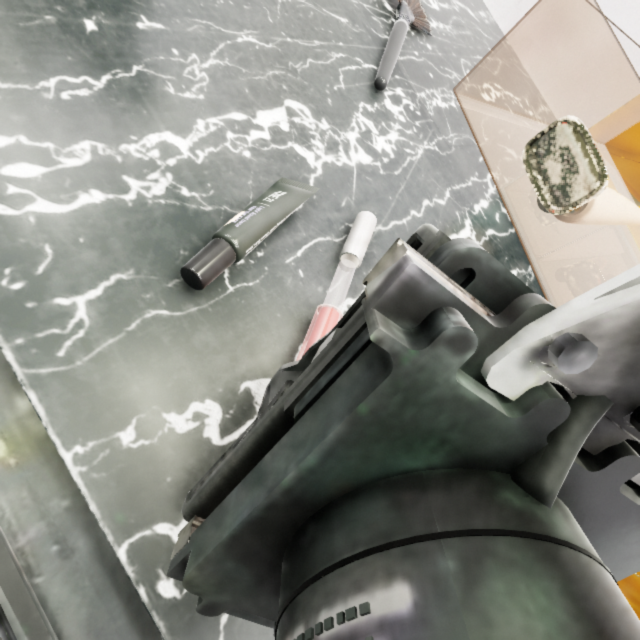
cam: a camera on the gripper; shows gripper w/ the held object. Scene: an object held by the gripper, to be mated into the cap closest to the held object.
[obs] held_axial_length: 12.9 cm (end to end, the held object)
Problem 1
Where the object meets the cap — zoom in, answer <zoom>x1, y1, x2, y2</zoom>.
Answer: <zoom>280, 220, 380, 320</zoom>
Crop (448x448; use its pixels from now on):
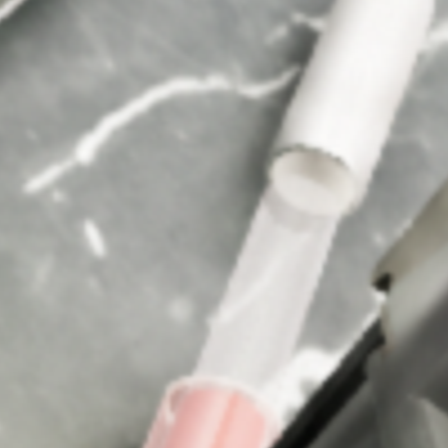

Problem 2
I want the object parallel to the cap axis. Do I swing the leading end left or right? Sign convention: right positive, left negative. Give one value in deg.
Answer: 1.4

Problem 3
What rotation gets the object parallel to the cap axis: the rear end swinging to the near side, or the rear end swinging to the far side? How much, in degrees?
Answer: Far side, 2.6°

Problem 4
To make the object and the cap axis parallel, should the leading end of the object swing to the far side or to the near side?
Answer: Near side

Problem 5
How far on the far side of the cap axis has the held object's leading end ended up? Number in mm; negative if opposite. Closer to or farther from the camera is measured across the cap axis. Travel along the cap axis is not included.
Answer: -2.5

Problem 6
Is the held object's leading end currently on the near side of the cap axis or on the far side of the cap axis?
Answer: Near side
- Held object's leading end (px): x=301, y=205
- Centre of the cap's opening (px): x=312, y=182
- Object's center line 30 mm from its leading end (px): x=238, y=374
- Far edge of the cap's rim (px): x=301, y=209
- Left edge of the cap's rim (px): x=272, y=166
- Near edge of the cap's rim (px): x=324, y=154
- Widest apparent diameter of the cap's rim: 87 px
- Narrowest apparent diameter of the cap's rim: 59 px
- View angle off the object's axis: 46.4°
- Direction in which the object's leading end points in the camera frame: [0.30, -0.77, 0.57]
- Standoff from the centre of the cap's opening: 6.7 mm
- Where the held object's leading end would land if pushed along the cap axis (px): x=315, y=170
